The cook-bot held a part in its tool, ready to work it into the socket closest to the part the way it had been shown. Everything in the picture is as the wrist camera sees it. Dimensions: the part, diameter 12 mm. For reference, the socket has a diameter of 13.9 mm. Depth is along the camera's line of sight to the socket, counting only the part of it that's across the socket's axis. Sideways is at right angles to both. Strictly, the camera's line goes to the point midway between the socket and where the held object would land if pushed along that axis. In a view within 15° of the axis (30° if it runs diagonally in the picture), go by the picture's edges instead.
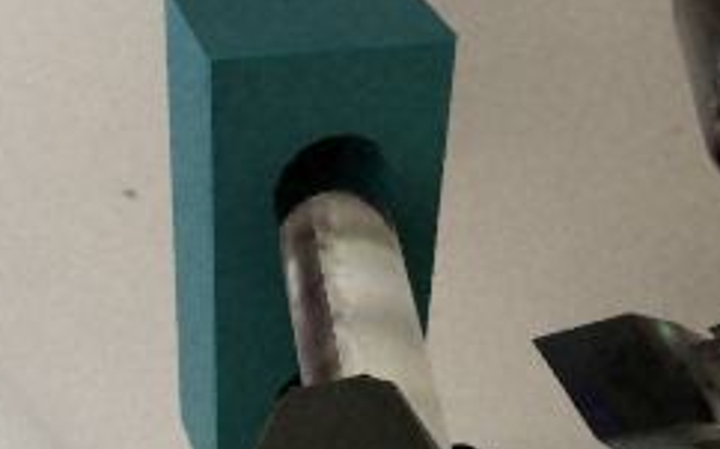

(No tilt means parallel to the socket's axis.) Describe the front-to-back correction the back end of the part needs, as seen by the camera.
Leaning toward the camera
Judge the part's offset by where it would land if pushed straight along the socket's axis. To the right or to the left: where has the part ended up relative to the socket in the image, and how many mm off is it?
To the left, 2.0 mm
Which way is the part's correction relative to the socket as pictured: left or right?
Right
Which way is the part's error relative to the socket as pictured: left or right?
Left
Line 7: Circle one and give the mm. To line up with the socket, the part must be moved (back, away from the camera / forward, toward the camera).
Forward, toward the camera, 1.4 mm
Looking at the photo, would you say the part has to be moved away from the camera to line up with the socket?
No
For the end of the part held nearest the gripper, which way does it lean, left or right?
left
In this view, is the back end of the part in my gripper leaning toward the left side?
Yes
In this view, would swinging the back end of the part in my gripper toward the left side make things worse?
Yes
